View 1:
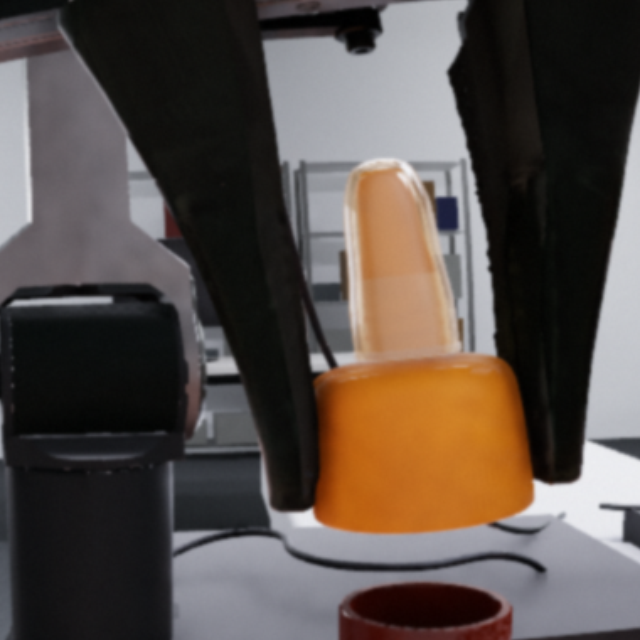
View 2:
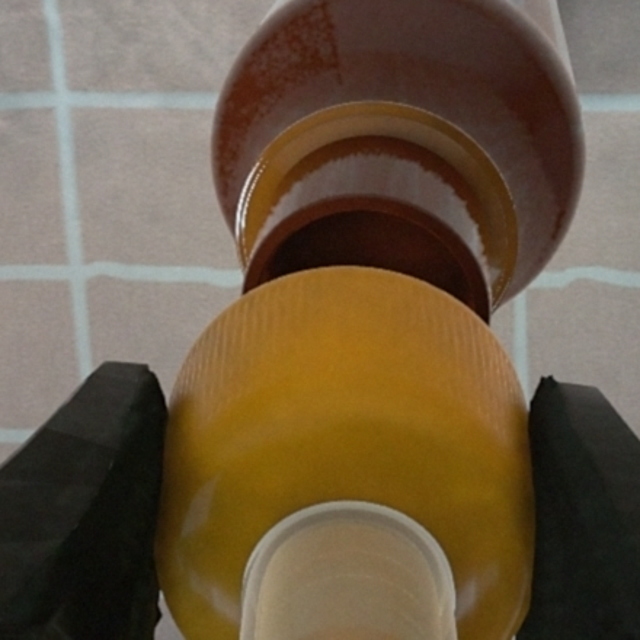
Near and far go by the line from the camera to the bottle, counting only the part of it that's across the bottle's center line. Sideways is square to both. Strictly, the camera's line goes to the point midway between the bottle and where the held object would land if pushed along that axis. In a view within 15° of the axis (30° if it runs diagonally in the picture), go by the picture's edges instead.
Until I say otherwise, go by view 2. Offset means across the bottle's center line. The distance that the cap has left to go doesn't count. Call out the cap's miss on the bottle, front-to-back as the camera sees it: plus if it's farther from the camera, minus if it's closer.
+5 mm
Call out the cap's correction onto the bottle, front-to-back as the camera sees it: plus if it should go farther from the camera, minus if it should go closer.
-5 mm
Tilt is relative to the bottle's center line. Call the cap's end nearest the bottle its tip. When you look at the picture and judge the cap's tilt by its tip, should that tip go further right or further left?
The tip should go further right.
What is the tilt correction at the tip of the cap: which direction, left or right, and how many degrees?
Right, 4.8°
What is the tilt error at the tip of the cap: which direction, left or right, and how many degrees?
Left, 4.8°
